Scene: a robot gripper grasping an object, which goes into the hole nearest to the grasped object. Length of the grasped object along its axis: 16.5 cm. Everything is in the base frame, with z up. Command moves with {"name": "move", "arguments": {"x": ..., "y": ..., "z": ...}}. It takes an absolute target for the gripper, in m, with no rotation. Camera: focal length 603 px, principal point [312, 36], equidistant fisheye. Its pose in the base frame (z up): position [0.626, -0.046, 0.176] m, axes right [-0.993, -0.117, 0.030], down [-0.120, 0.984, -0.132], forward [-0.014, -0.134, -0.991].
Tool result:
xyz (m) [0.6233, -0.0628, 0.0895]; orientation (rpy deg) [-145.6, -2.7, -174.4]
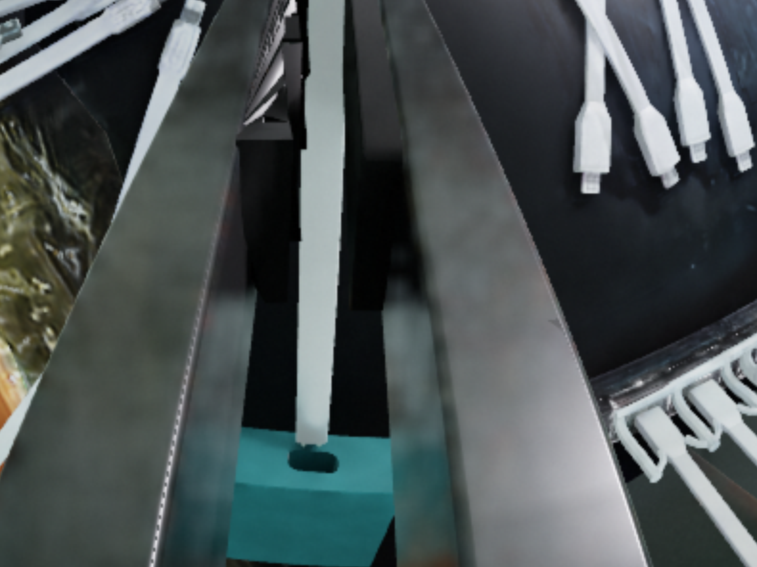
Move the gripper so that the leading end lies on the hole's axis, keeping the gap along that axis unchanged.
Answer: {"name": "move", "arguments": {"x": 0.6227, "y": -0.0614, "z": 0.0931}}

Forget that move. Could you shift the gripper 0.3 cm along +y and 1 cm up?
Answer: {"name": "move", "arguments": {"x": 0.6233, "y": -0.0598, "z": 0.0995}}
